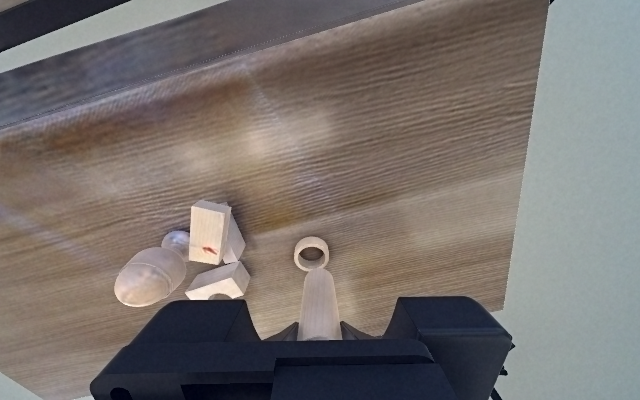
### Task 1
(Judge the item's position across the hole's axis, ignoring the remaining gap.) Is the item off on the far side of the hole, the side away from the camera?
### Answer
Yes
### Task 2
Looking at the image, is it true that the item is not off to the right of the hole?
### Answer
No
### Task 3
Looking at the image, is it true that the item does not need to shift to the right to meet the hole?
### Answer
Yes
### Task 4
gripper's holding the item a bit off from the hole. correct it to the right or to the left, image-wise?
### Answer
to the left
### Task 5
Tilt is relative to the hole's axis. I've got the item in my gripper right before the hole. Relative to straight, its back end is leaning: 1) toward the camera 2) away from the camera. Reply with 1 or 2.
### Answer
1
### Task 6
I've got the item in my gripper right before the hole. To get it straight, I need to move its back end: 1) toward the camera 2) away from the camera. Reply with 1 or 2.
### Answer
2
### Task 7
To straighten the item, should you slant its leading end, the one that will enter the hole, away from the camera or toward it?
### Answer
toward
